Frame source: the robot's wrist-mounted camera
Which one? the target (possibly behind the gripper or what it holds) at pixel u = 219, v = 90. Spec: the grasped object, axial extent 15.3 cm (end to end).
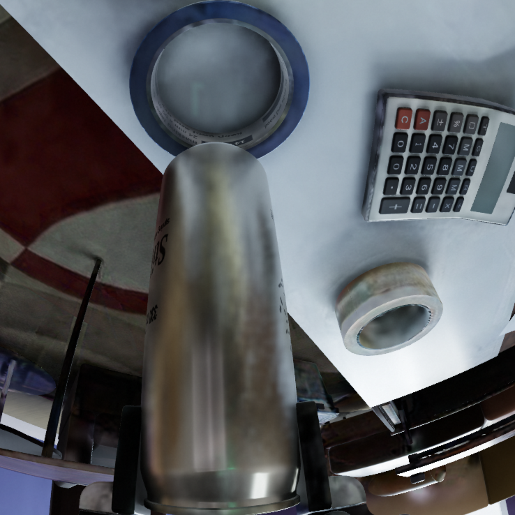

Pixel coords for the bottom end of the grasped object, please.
(214, 177)
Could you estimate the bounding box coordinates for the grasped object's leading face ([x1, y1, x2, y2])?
[169, 140, 259, 207]
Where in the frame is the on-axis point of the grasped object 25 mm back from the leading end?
(215, 210)
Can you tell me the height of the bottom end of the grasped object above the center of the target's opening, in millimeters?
17.5
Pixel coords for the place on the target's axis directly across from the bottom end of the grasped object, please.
(220, 100)
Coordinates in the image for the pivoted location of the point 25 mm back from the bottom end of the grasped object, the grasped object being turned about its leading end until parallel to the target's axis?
(215, 204)
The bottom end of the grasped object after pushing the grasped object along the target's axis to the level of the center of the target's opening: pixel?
(214, 161)
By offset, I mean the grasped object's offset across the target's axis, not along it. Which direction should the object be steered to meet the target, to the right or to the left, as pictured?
It should be steered to the right.
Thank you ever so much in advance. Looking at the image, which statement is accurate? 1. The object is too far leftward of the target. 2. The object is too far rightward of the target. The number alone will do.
1
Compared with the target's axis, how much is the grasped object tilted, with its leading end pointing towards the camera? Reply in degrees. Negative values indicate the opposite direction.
10
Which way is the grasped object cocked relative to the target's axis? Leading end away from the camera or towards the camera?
Towards
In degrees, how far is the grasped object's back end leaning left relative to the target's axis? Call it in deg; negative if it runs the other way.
1
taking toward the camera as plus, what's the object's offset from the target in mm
-43.7 mm
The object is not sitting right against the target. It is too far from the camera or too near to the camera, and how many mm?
Too far from the camera, by 43.7 mm.
